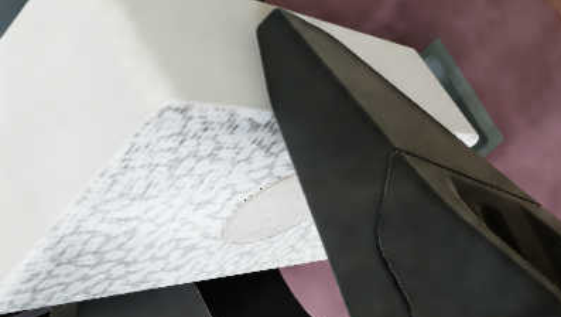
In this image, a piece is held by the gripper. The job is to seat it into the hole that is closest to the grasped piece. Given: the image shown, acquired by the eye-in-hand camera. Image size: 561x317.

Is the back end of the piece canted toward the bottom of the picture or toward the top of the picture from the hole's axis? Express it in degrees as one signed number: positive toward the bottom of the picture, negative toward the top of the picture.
-0.3
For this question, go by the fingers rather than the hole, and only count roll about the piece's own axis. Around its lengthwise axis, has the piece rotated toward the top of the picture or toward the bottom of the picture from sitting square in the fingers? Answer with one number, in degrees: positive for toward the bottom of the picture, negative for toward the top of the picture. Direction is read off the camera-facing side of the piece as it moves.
-1.5
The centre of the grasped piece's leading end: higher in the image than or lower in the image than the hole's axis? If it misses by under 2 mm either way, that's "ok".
ok
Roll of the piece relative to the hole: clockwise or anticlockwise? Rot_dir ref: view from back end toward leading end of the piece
Anticlockwise
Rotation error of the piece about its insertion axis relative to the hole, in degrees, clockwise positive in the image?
-2.7
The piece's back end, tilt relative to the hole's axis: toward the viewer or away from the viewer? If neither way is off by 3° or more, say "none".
Toward
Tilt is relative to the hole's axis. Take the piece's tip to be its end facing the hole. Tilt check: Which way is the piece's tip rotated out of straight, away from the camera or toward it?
The tip is rotated 7.1° away from the camera.
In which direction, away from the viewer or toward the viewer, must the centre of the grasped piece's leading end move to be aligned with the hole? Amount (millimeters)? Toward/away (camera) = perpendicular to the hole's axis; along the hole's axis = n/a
Away, 3.6 mm
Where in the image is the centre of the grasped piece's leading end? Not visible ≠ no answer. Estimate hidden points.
(381, 155)
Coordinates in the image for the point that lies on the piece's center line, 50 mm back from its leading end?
(171, 145)
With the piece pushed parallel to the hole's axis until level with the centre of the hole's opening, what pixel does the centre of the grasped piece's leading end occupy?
(410, 156)
